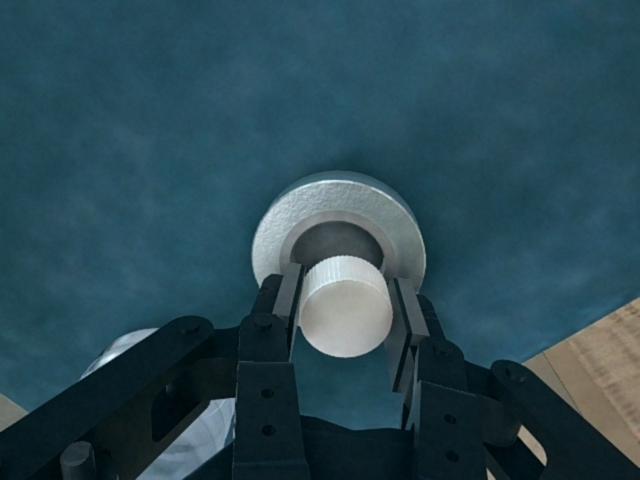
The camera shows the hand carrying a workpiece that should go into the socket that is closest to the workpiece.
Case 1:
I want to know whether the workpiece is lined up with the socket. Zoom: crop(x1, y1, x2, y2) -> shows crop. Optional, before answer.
crop(250, 170, 450, 370)
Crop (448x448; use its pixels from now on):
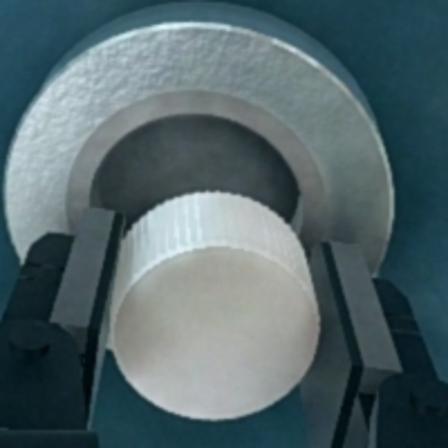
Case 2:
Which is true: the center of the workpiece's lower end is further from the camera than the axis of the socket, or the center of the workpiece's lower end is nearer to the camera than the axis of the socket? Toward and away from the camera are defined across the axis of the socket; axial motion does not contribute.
Further
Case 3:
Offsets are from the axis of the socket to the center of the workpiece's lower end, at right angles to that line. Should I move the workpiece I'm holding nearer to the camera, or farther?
I should move it nearer.
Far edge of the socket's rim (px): (184, 303)
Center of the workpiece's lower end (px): (209, 279)
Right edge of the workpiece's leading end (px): (306, 286)
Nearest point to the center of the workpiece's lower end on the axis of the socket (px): (192, 230)
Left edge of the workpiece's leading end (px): (111, 272)
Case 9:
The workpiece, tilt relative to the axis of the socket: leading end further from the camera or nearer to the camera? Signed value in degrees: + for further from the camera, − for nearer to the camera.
2
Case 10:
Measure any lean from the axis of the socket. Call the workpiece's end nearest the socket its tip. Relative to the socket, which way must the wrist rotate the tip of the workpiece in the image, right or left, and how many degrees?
Right, 6 degrees
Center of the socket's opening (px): (194, 213)
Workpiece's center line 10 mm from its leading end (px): (212, 311)
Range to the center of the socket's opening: 16.0 cm
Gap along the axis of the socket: 6 mm
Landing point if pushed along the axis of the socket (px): (211, 261)
